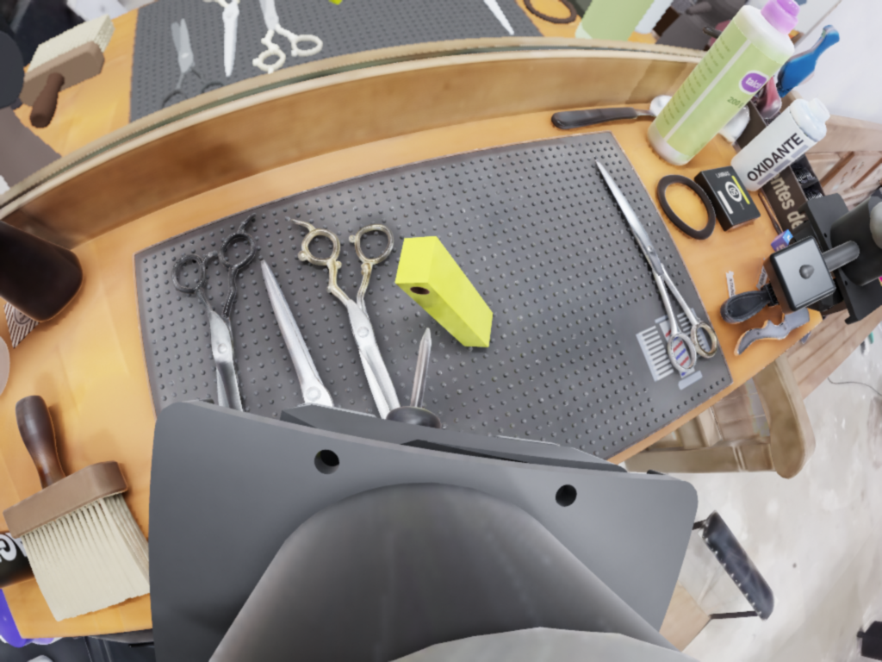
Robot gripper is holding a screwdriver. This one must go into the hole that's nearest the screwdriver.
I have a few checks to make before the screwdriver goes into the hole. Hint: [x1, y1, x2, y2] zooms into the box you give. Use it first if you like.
[350, 250, 510, 410]
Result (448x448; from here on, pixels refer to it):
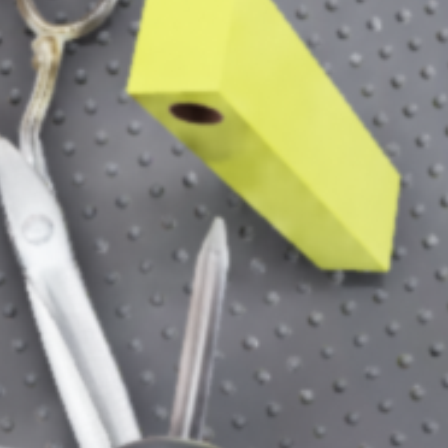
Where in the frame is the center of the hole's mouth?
(195, 113)
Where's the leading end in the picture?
(219, 219)
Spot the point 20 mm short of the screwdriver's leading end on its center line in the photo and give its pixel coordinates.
(200, 337)
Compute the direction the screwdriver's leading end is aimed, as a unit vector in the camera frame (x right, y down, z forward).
[0.13, -0.90, 0.42]
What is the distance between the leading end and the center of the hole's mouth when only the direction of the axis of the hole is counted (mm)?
16.8
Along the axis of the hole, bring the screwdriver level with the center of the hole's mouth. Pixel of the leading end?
(236, 121)
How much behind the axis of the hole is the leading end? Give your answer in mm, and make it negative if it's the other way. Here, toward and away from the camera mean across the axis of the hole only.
0.2
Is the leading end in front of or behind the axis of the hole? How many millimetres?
0.2 mm behind
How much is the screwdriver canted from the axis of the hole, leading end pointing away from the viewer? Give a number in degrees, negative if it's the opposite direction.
8
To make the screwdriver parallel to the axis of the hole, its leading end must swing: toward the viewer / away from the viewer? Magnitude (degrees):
8° toward
